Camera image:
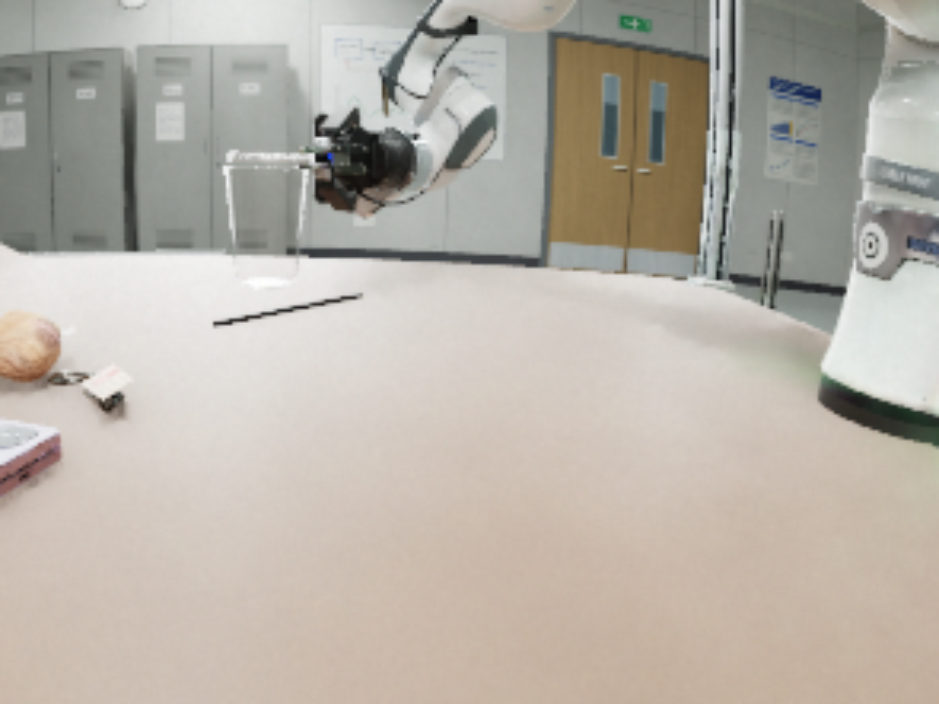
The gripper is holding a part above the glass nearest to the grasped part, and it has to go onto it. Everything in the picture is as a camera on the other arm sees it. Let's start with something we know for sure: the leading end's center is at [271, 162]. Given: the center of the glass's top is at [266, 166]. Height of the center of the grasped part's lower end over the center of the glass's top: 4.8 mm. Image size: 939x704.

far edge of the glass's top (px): [266, 166]
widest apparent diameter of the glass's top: 85 px
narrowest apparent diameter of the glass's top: 2 px
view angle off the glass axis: 89°
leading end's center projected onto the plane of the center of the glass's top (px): [271, 166]
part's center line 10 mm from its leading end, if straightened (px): [271, 154]
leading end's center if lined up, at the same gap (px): [266, 162]

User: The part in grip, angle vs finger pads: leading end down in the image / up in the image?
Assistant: down

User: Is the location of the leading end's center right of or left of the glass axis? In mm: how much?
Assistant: Can't tell exactly from this view: probably between 7.0 mm left and 8.0 mm right. A closer look or another angle would help.

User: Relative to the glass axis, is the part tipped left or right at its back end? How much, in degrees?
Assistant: right, 1°

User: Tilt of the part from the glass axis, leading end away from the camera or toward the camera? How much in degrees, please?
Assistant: away, 1°

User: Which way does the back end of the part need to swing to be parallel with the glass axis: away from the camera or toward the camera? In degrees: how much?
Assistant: away, 1°
